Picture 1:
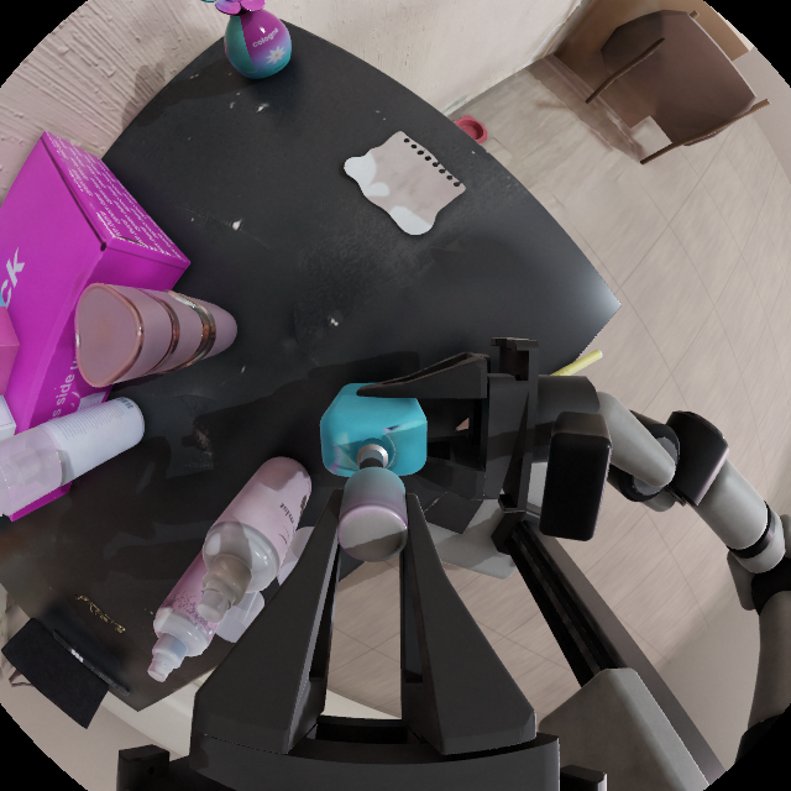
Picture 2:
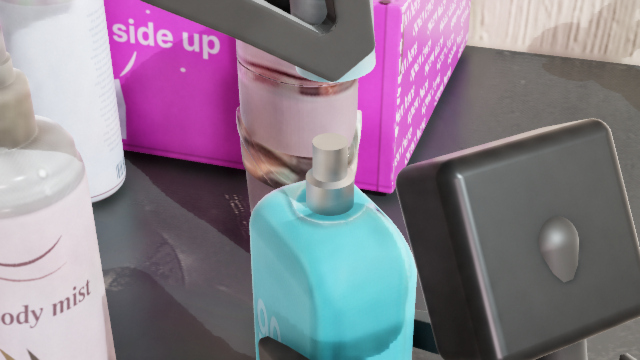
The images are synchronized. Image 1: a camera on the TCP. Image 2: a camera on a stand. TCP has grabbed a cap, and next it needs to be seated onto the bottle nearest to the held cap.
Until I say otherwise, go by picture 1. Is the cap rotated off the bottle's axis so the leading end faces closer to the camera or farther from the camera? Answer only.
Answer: Closer

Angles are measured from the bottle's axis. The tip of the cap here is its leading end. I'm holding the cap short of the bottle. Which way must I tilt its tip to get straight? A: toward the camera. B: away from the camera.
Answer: B

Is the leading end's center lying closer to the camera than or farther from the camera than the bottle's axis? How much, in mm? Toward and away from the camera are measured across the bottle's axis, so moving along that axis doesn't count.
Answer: 0.8 mm closer

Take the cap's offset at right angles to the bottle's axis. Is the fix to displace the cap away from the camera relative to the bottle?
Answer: Yes
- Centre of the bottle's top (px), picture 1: [371, 468]
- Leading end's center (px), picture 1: [374, 494]
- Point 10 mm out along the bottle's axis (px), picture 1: [370, 479]
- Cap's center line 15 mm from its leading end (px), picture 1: [373, 518]
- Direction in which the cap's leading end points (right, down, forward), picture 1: [-0.02, -0.25, 0.97]
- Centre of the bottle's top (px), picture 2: [330, 141]
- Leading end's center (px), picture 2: [335, 64]
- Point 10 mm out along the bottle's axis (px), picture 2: [330, 109]
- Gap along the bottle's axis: 24.2 mm
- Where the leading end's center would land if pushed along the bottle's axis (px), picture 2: [335, 143]
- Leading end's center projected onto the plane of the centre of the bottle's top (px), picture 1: [375, 467]

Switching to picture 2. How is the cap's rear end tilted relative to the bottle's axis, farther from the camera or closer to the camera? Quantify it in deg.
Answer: 1° closer

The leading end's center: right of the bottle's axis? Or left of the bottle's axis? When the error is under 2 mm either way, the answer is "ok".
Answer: ok

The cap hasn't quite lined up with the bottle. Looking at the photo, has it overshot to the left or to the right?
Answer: It has overshot to the right.
